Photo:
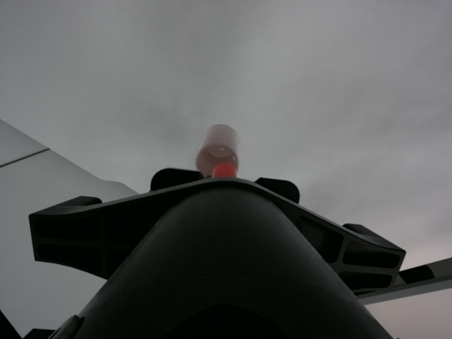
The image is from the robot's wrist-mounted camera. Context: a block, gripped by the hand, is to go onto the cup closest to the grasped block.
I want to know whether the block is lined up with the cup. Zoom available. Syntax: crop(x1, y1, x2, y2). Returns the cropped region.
crop(170, 100, 270, 200)
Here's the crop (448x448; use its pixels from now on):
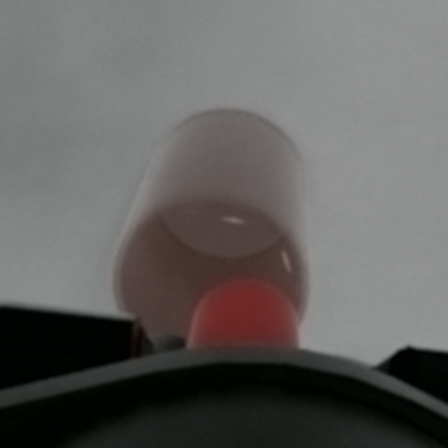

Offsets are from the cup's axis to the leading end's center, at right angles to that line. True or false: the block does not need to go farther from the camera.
False

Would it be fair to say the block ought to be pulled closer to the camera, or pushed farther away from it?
pushed
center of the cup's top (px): (209, 299)
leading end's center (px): (245, 325)
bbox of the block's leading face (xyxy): [193, 278, 297, 368]
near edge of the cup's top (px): (218, 211)
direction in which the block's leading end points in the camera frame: [0.03, -0.50, 0.87]
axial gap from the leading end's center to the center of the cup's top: 0.0176 m
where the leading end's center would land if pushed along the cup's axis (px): (247, 293)
